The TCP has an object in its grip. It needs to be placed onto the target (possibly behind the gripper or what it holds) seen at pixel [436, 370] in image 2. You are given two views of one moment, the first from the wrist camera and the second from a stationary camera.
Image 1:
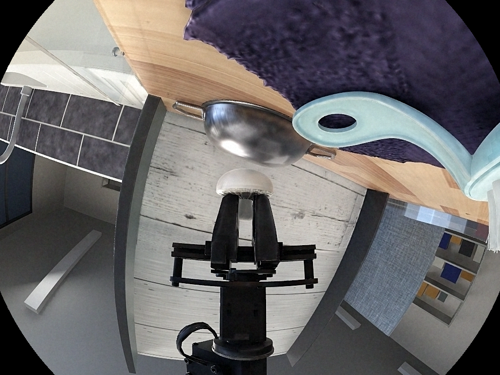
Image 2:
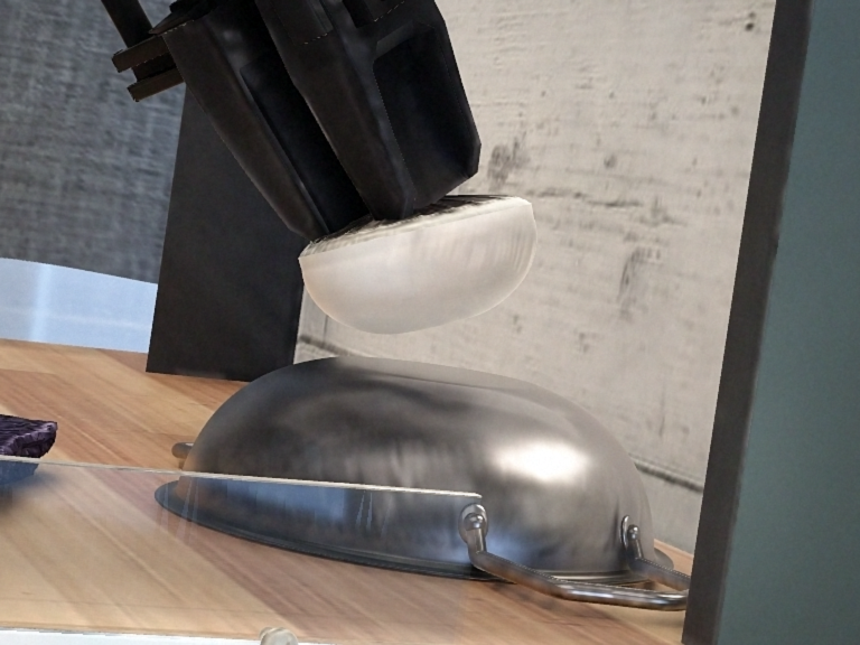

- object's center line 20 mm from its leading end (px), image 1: (244, 195)
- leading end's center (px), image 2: (435, 325)
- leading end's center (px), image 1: (246, 171)
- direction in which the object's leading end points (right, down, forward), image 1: [0.05, -0.98, 0.19]
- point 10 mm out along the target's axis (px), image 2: (444, 317)
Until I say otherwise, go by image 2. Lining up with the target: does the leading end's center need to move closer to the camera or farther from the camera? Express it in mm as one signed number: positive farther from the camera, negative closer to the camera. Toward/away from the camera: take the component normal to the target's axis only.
-1.2
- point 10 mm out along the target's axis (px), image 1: (243, 172)
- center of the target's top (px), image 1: (247, 160)
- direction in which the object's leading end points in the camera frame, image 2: [0.21, 0.98, 0.05]
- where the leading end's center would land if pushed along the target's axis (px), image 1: (249, 161)
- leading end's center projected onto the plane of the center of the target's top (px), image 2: (429, 368)
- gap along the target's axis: 8.2 mm
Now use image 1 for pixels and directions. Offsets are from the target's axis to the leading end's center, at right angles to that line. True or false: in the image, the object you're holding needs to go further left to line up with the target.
True
